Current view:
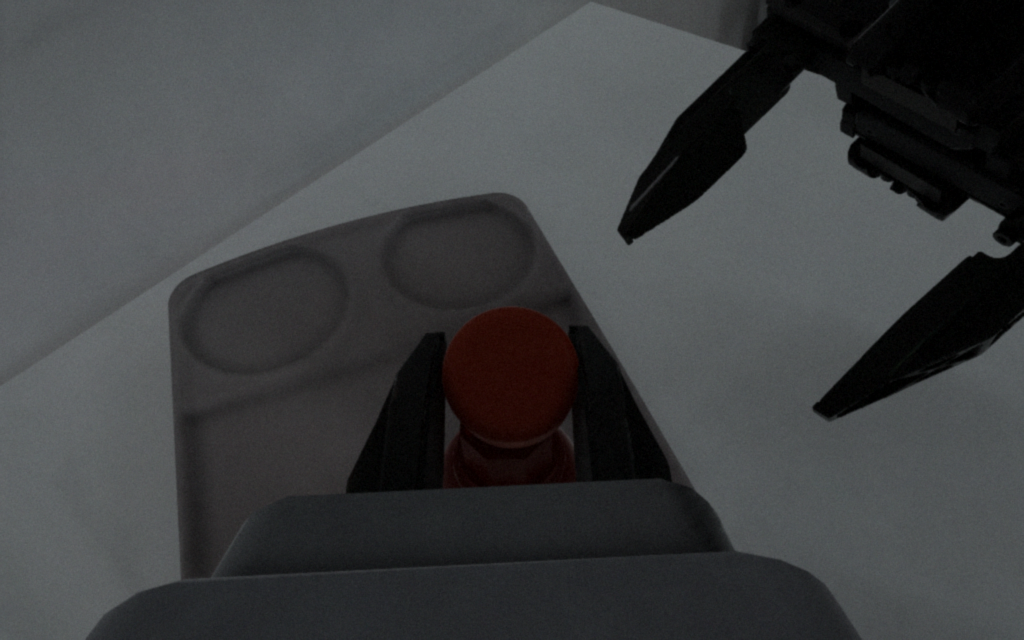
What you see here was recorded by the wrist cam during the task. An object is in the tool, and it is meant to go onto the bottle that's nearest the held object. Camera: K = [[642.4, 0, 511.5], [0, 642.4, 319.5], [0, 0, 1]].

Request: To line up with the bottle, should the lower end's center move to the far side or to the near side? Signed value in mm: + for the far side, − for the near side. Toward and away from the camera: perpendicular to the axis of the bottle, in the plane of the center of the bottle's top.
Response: -3.0
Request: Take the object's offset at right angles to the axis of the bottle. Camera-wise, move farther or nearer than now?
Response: Nearer
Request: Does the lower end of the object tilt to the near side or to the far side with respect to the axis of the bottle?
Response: Far side
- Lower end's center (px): [512, 385]
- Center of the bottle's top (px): [506, 416]
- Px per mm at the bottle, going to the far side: 3.4
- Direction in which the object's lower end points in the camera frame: [0.02, 0.26, 0.96]
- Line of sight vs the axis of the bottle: 30.6°
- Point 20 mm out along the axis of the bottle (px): [502, 372]
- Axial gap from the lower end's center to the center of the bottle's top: 9.7 mm
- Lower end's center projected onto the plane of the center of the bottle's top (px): [513, 406]
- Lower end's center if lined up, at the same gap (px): [504, 396]
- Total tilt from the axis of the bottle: 23.9°
